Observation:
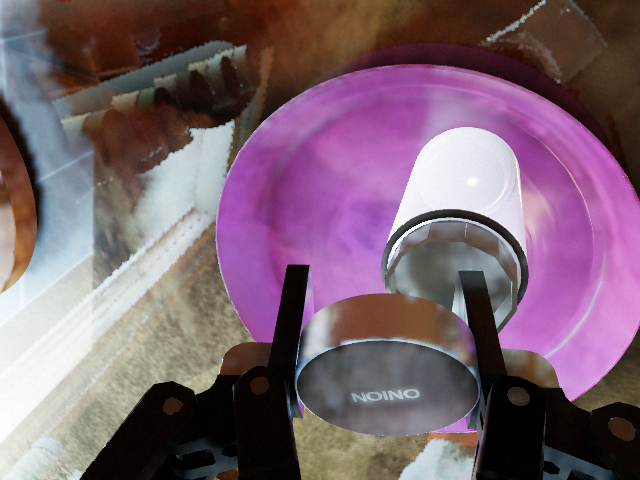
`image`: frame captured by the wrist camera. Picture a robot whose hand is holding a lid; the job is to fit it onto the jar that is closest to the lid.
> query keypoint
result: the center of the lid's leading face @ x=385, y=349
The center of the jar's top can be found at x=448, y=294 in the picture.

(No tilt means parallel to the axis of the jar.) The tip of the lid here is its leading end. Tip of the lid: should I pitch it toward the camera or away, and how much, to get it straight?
Away, 14°
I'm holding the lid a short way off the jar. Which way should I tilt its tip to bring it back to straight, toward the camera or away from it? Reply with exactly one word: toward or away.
away
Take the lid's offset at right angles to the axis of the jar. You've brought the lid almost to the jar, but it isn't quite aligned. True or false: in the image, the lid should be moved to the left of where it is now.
False
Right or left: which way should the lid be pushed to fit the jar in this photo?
It should be pushed to the right.
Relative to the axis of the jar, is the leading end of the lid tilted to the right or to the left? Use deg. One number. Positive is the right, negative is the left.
-11
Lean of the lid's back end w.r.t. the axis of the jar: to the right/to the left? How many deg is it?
11° right
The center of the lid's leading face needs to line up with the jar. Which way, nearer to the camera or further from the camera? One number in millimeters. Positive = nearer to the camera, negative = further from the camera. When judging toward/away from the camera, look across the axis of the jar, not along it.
2.0
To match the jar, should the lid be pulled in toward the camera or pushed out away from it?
Pulled in
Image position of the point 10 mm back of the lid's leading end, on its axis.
x=385, y=384
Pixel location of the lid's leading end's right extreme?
x=473, y=355
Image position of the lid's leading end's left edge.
x=299, y=343
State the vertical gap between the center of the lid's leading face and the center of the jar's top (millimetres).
26.7
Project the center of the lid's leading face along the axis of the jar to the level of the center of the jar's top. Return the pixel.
x=401, y=289
